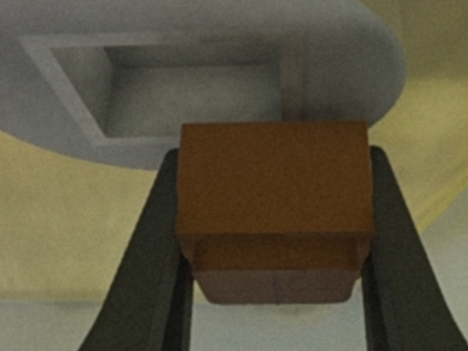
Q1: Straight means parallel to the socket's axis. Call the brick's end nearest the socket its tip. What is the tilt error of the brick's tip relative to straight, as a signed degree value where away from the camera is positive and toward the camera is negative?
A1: +2°

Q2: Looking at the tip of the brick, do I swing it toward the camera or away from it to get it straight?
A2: Toward

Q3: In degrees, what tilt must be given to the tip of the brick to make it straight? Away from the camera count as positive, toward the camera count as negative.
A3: -2°

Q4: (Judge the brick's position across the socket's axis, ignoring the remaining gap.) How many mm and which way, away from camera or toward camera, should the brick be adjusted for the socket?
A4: 20.9 mm toward the camera.

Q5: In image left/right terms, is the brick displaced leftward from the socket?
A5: No

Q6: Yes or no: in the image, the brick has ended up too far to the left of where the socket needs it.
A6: No

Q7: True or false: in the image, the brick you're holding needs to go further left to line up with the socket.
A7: True
